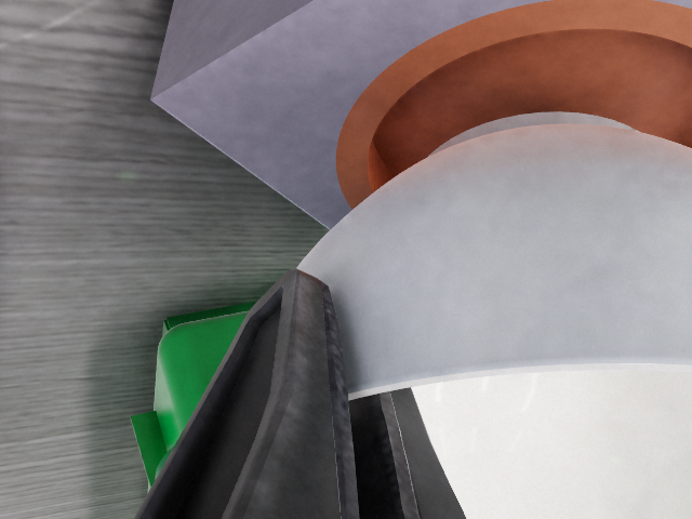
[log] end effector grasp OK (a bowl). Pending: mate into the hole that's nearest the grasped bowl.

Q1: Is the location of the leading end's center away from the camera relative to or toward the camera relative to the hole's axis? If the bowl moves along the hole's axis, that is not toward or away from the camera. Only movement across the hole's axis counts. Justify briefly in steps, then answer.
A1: Leading end at (534, 193), hole at (550, 170)
Gap along the axis ≈ 0.2 mm
Pushed straight in, it lands at (534, 192)
Its miss has a component of 20.4 px away from the camera
Scale that way ≈ 2.72 px/mm
Offset = 20.4 / 2.72 = 7.5 mm
Answer: away
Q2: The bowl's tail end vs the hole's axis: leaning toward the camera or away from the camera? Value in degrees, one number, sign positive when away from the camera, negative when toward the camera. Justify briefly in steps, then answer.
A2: If it were straight, the bowl would be seen about 55° from end-on
It's seen about 55° from end-on
Its tail end leans 55 - 55 = 0°
Answer: 0
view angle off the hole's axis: 53°
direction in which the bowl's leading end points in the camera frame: [0.06, -0.86, 0.51]
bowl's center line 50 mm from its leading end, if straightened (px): (554, 407)
